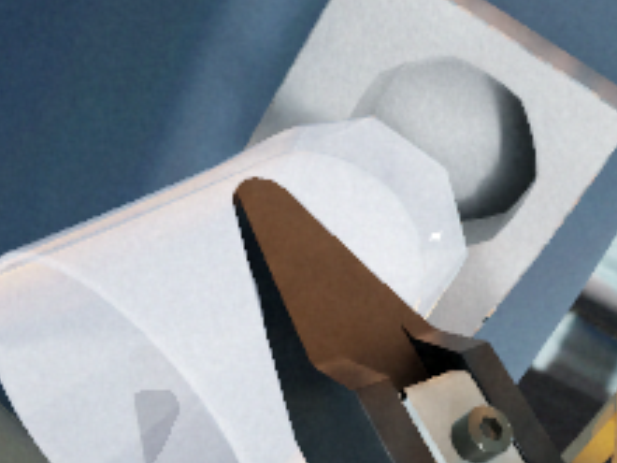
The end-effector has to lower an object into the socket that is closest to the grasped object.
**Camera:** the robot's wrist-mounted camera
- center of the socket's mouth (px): (437, 156)
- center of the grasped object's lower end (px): (368, 213)
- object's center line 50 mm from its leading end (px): (200, 353)
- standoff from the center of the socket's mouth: 30.1 mm
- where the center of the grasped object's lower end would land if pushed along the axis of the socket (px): (411, 175)
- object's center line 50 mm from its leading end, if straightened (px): (243, 316)
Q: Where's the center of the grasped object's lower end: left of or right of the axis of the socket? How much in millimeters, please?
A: left, 5.9 mm
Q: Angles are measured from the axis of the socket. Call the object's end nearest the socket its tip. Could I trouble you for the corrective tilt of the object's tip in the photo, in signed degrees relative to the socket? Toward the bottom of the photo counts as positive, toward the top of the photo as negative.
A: +10°
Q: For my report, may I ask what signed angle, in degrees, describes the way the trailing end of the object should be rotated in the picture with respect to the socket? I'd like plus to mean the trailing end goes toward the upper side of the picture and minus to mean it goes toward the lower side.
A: +10°
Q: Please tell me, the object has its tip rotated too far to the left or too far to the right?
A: Too far to the right.
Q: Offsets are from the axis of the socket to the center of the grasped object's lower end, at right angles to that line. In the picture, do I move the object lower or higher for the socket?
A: Move it higher in the picture.
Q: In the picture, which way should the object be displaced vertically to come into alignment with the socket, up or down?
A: Up
